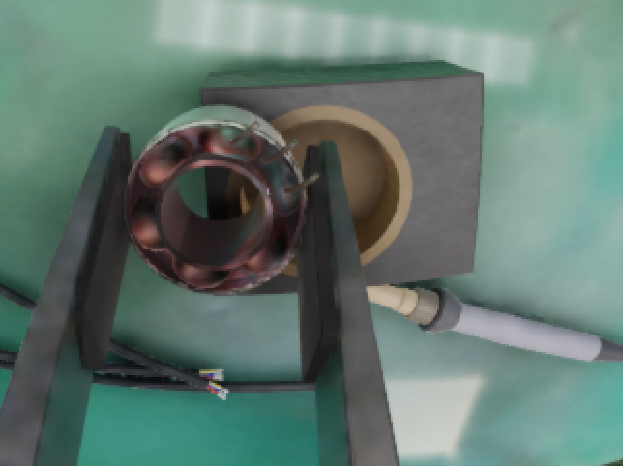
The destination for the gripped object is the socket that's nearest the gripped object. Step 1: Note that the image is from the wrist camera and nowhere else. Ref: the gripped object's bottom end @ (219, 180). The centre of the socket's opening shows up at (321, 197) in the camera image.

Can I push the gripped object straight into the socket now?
Not yet. Tilt the gripped object's back end 5° away from the camera, pivoting on its leading end. Shift the gripped object 30 mm right and 10 mm away from the camera. Then guide it straight in.

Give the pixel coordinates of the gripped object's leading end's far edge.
(228, 250)

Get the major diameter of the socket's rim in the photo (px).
160 px

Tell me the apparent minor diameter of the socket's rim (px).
145 px

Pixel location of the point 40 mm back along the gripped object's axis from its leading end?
(213, 221)

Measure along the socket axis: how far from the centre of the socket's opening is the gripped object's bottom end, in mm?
4 mm

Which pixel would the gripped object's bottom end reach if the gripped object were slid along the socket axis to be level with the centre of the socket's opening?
(219, 176)
